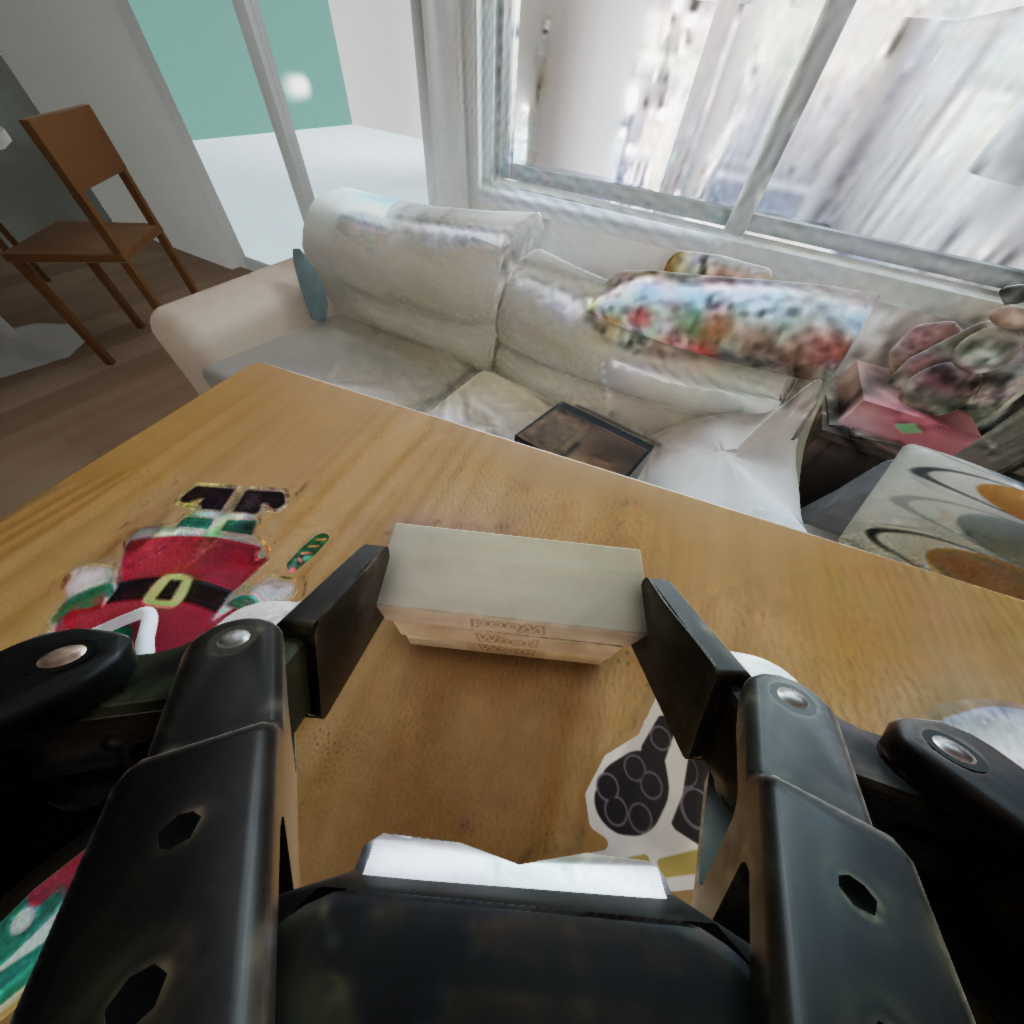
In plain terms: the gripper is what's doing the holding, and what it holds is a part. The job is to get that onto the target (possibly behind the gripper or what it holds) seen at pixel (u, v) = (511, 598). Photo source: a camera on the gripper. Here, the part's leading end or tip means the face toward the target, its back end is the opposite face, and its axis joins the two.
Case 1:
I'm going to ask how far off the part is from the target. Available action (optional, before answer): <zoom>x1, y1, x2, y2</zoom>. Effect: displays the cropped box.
<zoom>270, 380, 740, 850</zoom>
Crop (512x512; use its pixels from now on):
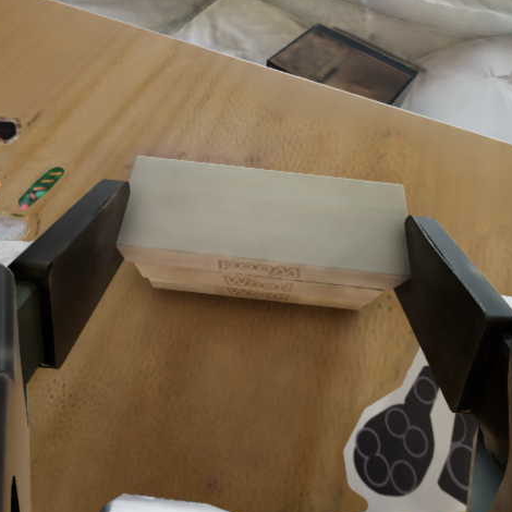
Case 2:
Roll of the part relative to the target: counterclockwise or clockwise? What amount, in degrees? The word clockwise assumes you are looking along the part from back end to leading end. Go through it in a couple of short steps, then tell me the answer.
Across its leading end, its midline runs from [135, 217] to [390, 245]
Matched to the target, that would run from [135, 216] to [390, 246]
So it's rolled about 0°
=> 0°
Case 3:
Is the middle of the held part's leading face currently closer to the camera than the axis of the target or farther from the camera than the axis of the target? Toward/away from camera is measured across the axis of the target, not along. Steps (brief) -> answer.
Leading end at [263, 231], target at [262, 237]
Gap along the axis ≈ 10.0 mm
Pushed straight on, it lands at [260, 244]
Its miss has a component of 7.1 px closer to the camera
Scale that way ≈ 3.04 px/mm
Offset = 7.1 / 3.04 = 2.3 mm
=> closer
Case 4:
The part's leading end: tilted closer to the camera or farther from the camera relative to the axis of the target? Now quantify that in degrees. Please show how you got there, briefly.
Leading end at [263, 231]
10 mm back along its center line: [265, 218]
If it were straight, that would be at [265, 216]
The difference has a component of 2.2 px closer to the camera
At about 3.41 px/mm, that's 2.2 / 3.41 = 0.6 mm
Its back end leans asin(0.6 / 10) = 3° that way, so its leading end points farther from the camera
=> 3° farther
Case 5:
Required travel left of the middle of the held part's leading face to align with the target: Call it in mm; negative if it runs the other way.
-0.2
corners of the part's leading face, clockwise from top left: [146, 179], [386, 205], [394, 290], [122, 261]
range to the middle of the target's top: 12.3 cm
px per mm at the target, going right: 3.2
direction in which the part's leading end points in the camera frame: [-0.07, 0.54, 0.84]
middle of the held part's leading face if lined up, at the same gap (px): [265, 224]
